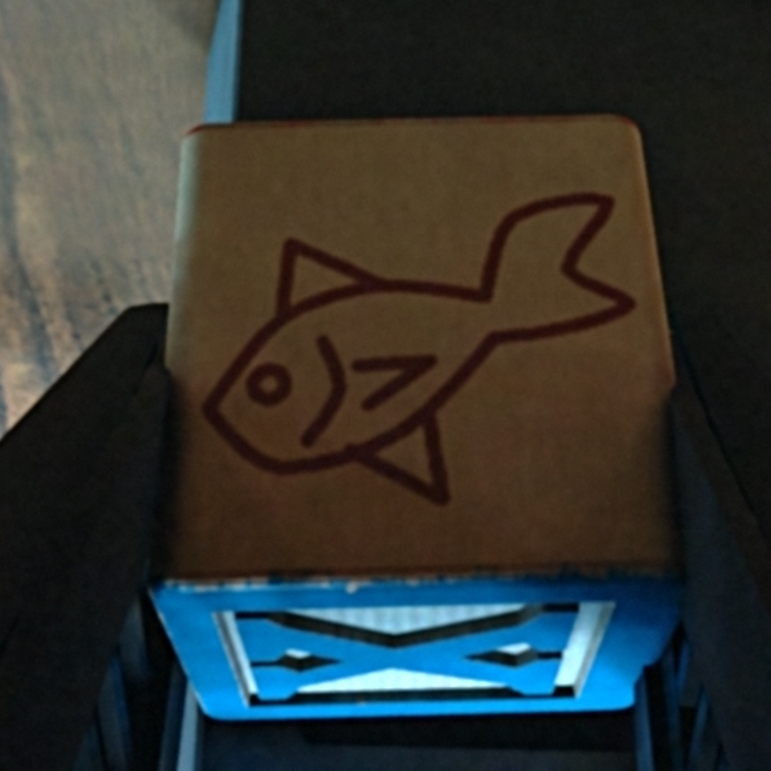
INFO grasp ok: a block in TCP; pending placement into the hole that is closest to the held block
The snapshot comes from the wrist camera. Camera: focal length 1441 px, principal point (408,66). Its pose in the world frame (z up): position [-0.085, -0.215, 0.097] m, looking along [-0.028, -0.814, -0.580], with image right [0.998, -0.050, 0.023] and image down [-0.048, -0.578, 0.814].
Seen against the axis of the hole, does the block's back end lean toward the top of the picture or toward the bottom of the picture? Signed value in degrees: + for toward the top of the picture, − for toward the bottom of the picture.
1
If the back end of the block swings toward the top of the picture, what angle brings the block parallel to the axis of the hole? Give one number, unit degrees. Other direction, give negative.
-1
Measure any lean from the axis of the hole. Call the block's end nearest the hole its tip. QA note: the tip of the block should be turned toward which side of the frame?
Left
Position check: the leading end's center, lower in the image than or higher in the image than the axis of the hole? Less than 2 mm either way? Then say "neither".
neither
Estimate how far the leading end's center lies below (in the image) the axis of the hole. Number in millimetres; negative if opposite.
-0.1
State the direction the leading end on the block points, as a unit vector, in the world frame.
[-0.05, -1.00, 0.02]
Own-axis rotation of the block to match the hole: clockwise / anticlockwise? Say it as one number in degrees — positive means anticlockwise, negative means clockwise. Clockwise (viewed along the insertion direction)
0
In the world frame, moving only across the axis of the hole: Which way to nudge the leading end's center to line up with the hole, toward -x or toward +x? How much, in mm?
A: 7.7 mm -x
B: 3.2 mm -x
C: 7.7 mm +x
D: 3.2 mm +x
C
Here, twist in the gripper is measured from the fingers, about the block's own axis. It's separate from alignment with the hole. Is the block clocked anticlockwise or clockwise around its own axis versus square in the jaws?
Anticlockwise
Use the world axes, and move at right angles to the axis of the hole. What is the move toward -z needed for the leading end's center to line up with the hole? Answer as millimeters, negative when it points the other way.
-0.3
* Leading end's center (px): (414,502)
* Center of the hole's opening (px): (500,531)
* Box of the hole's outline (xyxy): [299, 330, 714, 754]
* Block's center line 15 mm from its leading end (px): (416,423)
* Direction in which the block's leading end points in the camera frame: [0.00, 0.60, 0.80]
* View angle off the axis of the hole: 25 degrees
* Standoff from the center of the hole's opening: 4.4 mm
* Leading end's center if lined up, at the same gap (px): (517,512)
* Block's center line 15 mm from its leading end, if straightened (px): (469,429)
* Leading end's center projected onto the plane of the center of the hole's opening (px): (400,521)
